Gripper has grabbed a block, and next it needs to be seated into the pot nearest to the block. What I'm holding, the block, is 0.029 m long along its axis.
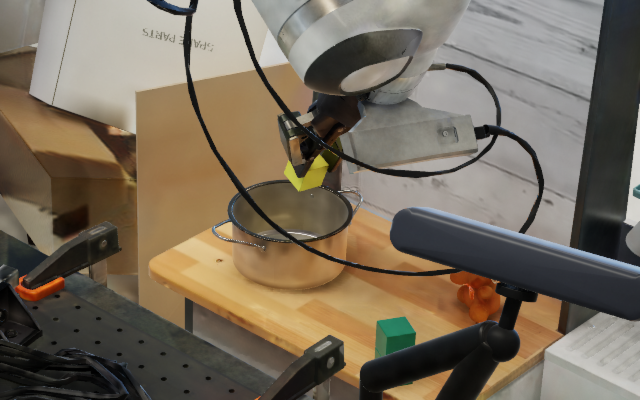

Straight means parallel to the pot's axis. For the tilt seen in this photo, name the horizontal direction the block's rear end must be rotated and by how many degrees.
Left, 14°
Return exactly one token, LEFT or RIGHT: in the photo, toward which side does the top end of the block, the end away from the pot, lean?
RIGHT
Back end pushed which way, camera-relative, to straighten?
Away from the camera.
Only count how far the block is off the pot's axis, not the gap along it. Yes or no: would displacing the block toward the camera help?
Yes
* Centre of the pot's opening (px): (290, 209)
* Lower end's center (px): (302, 179)
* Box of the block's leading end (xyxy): [283, 167, 321, 192]
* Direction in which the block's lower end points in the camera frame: [-0.27, 0.70, 0.66]
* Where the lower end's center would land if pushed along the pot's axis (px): (301, 206)
